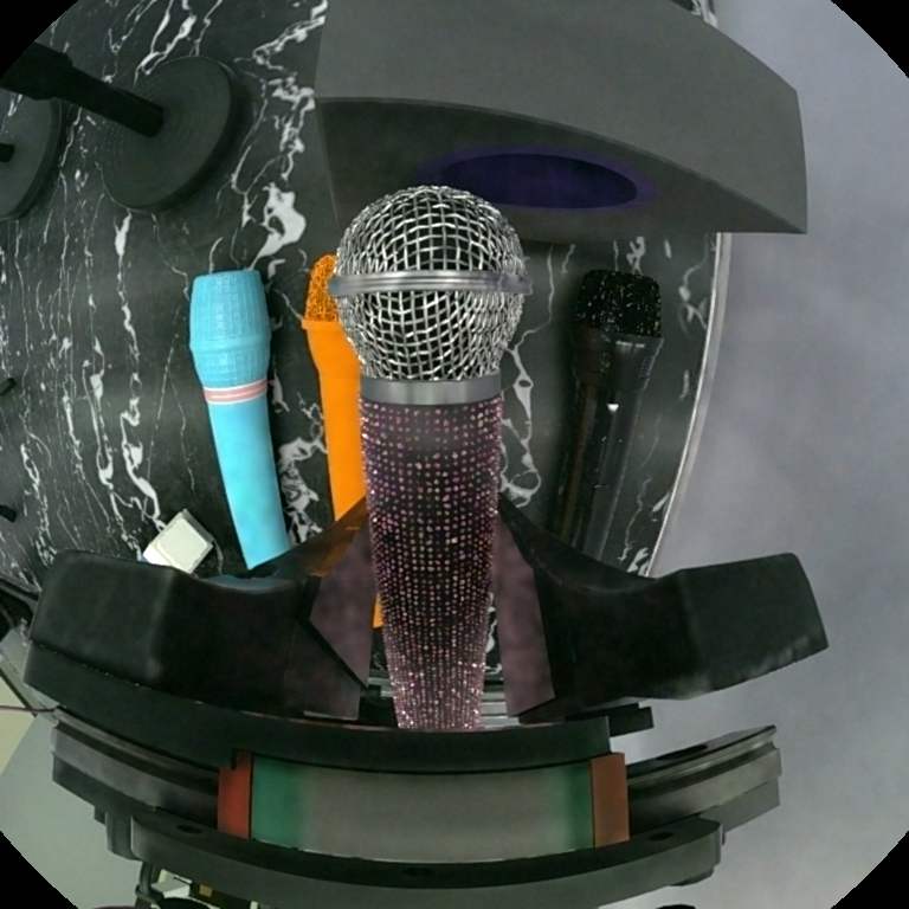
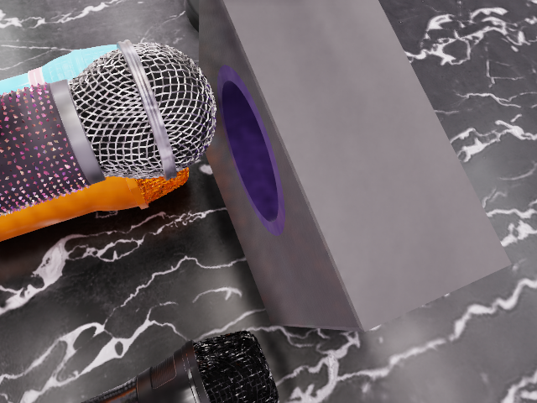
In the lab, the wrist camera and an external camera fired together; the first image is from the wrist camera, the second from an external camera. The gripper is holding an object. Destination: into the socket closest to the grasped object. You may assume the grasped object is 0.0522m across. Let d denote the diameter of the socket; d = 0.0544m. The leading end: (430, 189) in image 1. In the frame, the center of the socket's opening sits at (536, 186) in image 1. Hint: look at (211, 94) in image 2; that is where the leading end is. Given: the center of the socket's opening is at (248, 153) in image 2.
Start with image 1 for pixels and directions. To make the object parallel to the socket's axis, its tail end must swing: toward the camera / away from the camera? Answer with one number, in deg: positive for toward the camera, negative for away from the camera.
-1

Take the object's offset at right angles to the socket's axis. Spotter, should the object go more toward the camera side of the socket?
No

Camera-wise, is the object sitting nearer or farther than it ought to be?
nearer

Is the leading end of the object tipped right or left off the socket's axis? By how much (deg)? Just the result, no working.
left, 1 degree
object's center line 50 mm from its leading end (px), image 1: (429, 376)
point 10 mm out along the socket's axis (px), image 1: (535, 220)
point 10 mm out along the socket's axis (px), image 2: (222, 161)
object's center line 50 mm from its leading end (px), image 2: (81, 132)
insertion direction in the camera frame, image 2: [0.91, -0.33, 0.24]
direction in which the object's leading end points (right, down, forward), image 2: [0.90, -0.34, 0.26]
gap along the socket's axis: 4 mm
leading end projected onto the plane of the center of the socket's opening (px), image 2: (221, 91)
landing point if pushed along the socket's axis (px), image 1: (430, 175)
